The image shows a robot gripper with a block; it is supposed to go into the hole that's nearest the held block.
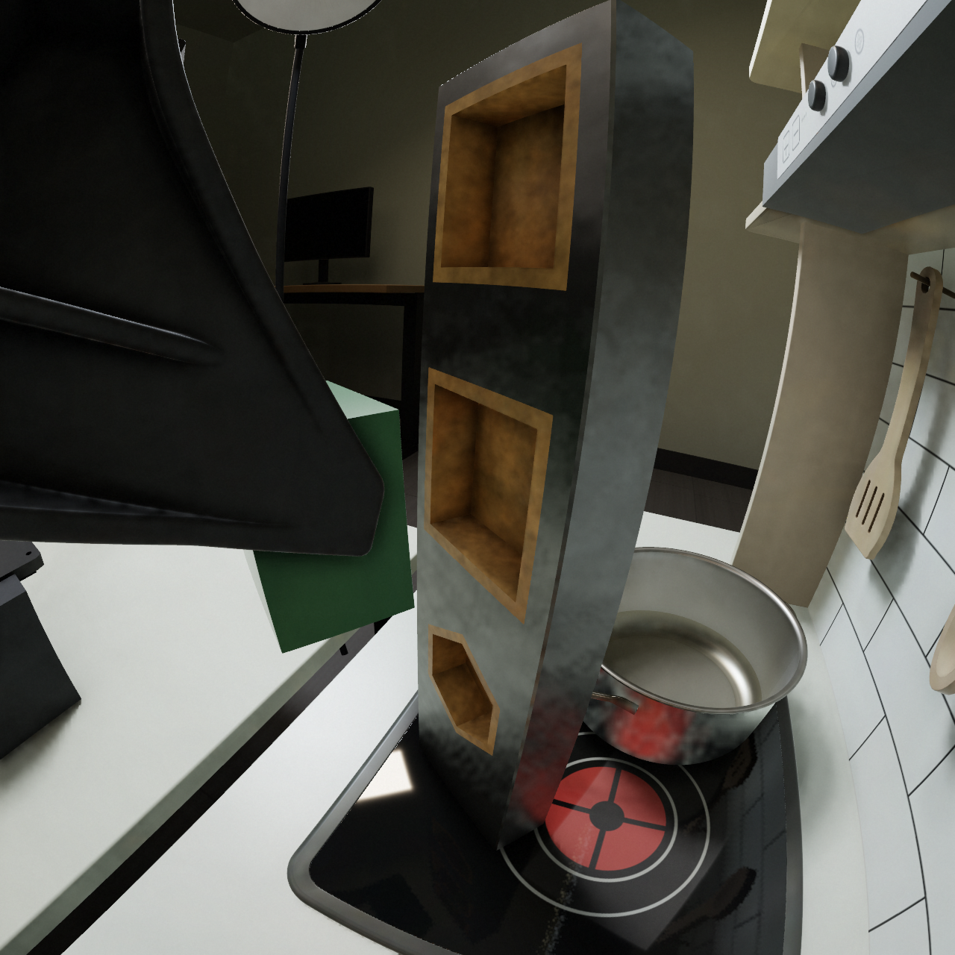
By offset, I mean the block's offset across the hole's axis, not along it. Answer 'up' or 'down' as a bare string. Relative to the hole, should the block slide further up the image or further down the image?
down

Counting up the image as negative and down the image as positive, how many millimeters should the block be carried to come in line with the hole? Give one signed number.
+4.7 mm

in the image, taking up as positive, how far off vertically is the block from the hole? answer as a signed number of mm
+4.7 mm

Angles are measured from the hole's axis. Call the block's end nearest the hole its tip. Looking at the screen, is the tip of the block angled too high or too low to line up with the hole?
Too high

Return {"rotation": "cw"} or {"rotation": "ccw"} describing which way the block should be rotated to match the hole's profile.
{"rotation": "cw"}

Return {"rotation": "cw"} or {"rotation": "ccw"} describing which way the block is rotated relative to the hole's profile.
{"rotation": "ccw"}

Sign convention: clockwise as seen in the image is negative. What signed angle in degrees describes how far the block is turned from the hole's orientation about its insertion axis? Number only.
4

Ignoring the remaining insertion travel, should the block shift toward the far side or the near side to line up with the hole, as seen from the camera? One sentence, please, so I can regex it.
It should shift toward the far side.
